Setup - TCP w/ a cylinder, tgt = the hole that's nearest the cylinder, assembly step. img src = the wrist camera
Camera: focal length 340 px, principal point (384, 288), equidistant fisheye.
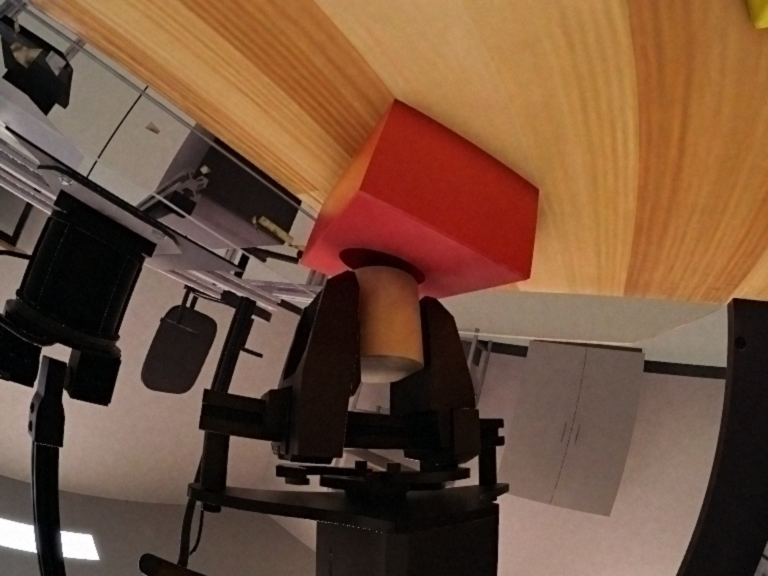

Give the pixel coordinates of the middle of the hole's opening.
(381, 268)
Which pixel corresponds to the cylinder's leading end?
(376, 288)
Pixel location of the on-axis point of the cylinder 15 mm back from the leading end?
(377, 328)
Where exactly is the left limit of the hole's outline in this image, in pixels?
(339, 255)
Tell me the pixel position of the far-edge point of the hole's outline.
(378, 280)
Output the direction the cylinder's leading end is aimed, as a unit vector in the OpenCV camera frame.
[-0.02, -0.85, 0.52]
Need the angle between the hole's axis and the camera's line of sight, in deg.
72
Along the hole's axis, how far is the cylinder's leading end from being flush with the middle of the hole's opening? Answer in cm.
0.7 cm
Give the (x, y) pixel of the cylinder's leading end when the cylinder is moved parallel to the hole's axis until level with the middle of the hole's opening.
(382, 270)
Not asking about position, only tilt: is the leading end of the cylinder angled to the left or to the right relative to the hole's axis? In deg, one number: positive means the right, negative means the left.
-15
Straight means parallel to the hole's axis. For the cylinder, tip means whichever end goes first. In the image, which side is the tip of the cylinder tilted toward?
Left
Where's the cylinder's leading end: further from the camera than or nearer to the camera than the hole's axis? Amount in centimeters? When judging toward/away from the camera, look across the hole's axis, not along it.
0.2 cm further
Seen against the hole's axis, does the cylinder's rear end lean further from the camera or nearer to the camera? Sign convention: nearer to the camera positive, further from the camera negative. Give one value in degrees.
18
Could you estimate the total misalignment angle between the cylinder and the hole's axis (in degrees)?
23
